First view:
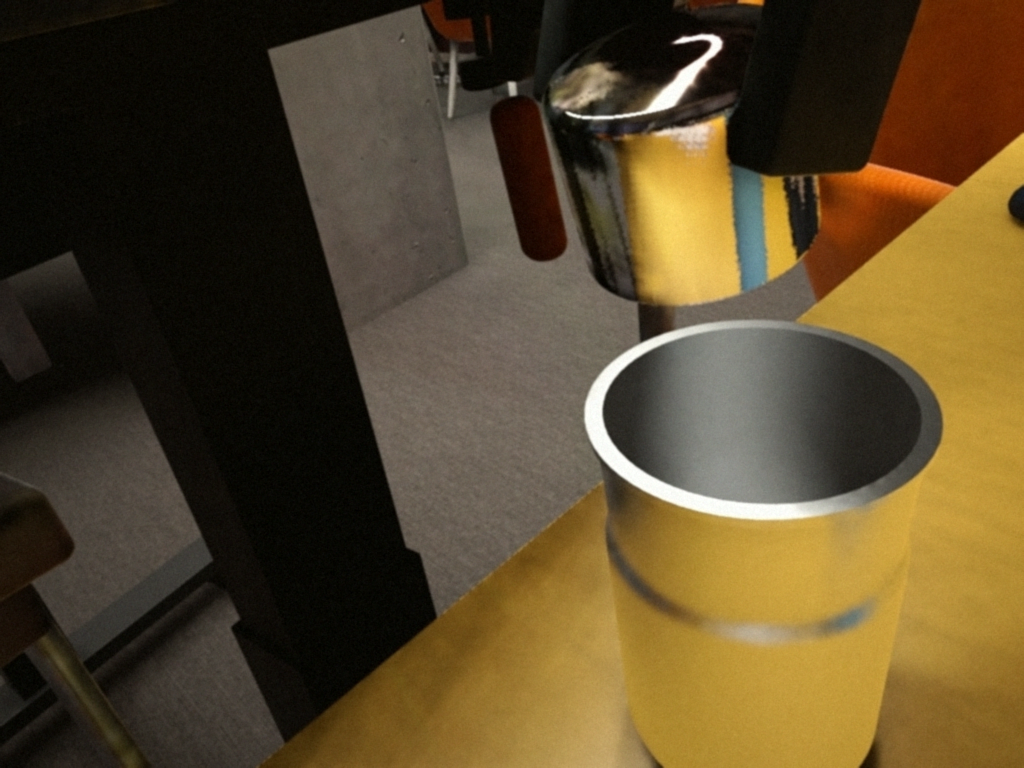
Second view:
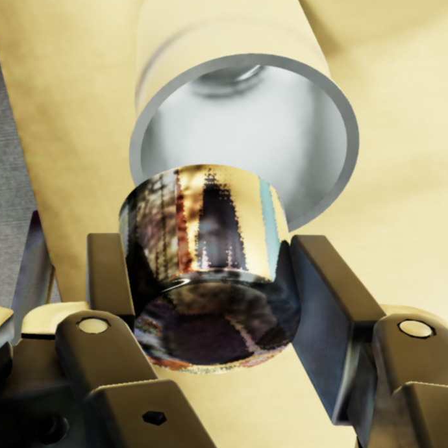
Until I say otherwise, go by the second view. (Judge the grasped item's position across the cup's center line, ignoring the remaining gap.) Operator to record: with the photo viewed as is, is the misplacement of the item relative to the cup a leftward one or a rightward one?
Leftward
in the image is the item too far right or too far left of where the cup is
too far left
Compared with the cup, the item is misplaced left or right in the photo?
Left
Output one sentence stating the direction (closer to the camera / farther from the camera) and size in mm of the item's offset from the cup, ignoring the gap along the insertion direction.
The item is 2.9 mm closer to the camera.
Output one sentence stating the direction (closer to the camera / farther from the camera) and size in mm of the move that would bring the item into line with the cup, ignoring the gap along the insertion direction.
Move it 2.9 mm farther from the camera.
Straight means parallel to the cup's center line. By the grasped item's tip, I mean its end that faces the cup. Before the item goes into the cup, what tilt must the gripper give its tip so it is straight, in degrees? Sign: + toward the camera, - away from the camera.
-12°
